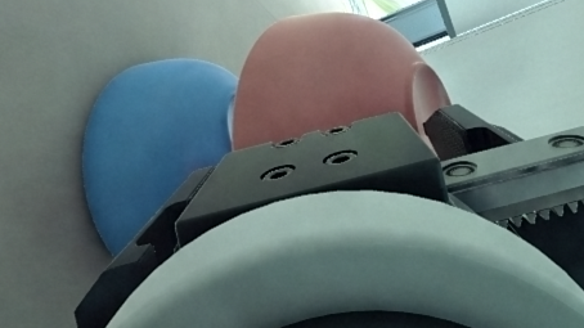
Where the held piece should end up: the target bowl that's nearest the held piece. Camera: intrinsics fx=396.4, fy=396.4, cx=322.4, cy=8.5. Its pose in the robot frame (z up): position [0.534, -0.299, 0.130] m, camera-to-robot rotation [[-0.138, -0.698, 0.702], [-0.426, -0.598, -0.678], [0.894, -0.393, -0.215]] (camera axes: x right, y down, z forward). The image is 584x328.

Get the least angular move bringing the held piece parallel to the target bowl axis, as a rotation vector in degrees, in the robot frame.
[10, 14, 0]
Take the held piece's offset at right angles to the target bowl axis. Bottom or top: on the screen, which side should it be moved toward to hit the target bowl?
top
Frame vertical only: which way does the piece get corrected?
Toward the top
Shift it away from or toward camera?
Away
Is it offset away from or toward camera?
Toward
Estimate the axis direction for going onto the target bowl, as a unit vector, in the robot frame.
[0.00, 0.00, -1.00]
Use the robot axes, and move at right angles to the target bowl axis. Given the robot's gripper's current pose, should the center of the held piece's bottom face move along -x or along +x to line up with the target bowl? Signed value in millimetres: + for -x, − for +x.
-28.7
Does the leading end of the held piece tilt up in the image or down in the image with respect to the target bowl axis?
Up
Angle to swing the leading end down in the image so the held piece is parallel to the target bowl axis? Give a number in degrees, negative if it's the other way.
+7
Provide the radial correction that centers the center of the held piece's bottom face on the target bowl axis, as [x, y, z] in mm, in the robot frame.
[28.7, -12.2, 0.0]
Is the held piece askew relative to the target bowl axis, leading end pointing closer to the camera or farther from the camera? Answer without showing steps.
Farther
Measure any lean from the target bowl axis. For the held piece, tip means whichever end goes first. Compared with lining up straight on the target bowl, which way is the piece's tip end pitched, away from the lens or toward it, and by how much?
Away from the lens, 16°
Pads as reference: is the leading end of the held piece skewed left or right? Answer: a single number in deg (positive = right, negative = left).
-59
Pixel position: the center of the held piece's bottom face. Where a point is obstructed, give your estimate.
[329, 141]
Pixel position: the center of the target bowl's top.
[252, 133]
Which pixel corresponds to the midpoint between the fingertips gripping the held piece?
[329, 158]
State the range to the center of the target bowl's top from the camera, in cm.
25.6 cm
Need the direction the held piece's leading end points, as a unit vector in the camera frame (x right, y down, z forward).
[-0.81, 0.31, 0.50]
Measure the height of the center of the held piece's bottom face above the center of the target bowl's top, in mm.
53.2
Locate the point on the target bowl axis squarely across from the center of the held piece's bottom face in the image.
[330, 103]
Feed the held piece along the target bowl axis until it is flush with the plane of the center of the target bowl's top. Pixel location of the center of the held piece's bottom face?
[240, 173]
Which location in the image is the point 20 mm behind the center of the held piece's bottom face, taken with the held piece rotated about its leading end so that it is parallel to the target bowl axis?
[365, 128]
